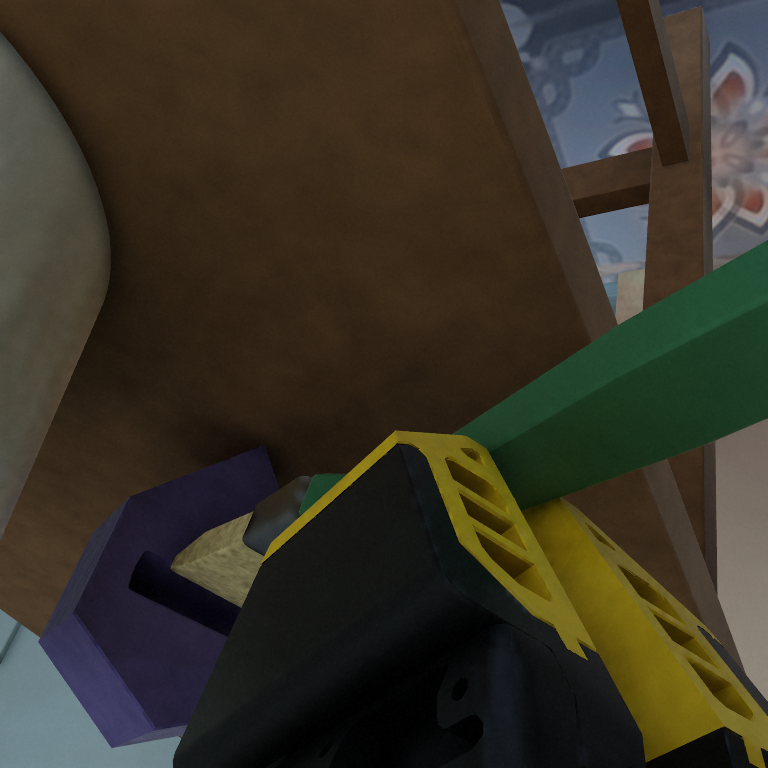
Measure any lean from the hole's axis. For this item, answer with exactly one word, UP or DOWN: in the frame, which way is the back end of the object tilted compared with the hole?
DOWN

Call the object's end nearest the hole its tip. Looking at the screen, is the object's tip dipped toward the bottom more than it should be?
No

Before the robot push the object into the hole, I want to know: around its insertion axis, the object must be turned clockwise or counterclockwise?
Counterclockwise

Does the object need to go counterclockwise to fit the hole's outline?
Yes

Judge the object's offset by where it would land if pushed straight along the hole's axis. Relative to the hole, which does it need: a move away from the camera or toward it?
toward

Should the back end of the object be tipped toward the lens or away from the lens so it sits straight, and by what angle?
Away from the lens, 3°

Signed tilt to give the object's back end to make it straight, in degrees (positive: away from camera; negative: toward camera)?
+3°

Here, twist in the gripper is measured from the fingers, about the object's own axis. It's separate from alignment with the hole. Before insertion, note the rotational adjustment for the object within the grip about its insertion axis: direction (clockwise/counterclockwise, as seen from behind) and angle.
Counterclockwise, 2°

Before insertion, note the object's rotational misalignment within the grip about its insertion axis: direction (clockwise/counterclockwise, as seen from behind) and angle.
Clockwise, 2°

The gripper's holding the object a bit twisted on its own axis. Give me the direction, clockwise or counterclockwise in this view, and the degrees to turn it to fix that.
Counterclockwise, 2°
